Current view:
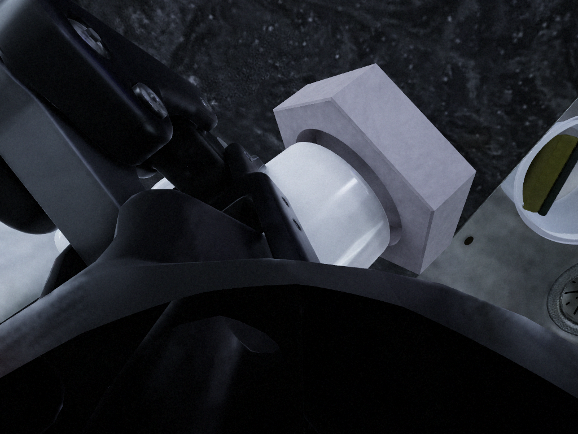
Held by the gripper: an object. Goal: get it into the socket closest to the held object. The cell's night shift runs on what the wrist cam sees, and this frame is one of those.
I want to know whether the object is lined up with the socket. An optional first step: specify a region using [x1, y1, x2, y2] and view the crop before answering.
[230, 60, 480, 310]
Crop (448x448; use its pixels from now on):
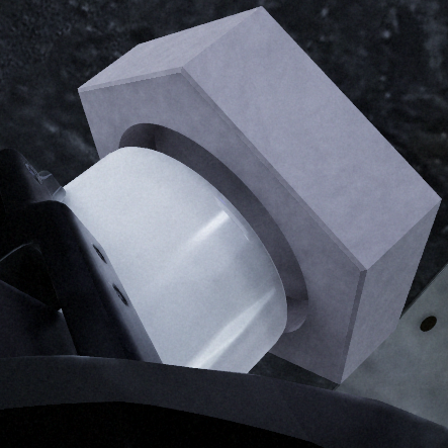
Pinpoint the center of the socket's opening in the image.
(204, 234)
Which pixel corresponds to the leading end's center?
(191, 247)
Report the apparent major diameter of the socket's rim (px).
262 px
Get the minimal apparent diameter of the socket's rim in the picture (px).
106 px
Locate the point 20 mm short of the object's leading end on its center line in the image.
(138, 293)
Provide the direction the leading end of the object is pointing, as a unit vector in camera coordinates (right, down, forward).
[0.73, -0.62, 0.28]
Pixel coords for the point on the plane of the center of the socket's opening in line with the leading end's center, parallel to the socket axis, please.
(203, 237)
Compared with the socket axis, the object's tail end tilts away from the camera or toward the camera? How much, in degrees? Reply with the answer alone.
Toward, 3°
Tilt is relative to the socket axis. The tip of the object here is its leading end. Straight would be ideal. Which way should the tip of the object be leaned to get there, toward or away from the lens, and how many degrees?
Toward the lens, 3°
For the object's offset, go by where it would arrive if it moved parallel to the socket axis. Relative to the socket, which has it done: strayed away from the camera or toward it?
away
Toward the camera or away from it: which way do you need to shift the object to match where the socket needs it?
Toward
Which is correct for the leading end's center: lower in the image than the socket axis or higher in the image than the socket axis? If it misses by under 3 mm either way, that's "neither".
neither
